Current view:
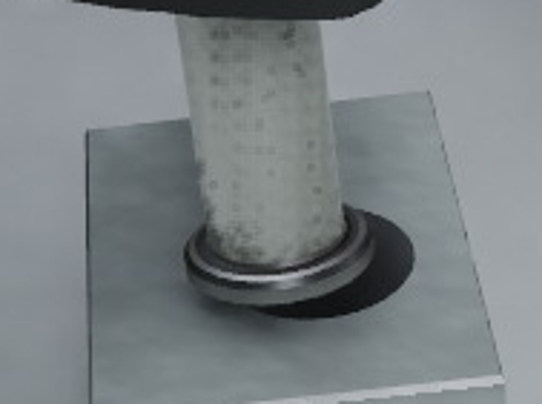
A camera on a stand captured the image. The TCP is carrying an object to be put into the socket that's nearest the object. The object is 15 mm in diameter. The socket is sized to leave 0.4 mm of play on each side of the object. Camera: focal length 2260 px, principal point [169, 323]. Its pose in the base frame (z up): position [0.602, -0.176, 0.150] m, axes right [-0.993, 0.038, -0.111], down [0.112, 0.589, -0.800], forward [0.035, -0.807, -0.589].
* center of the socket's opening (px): [315, 260]
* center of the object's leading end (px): [280, 260]
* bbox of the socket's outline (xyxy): [218, 206, 414, 319]
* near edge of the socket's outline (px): [322, 319]
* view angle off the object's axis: 61°
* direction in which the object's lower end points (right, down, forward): [0.14, 0.86, 0.50]
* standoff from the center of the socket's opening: 1.8 mm
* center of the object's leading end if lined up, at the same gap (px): [314, 242]
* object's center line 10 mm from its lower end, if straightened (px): [269, 153]
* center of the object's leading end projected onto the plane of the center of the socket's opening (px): [281, 278]
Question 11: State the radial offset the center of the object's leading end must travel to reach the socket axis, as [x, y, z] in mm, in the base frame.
[-2.9, -1.9, 0.0]
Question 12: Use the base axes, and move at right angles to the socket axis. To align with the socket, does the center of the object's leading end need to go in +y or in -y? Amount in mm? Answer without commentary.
1.9 mm -y
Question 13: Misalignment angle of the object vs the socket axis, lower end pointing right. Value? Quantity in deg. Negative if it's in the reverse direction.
2
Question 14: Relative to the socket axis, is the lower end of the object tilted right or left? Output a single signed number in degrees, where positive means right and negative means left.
2
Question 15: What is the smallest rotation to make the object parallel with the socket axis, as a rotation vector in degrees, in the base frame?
[-6, -2, 0]
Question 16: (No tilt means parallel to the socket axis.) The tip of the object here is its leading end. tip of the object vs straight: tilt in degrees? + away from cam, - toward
-6°
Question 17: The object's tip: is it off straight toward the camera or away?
Toward, by 6°.
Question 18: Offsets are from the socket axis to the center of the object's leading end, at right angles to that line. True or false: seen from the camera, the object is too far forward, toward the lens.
True
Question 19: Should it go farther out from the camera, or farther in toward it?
Farther out from the camera, 2.0 mm.
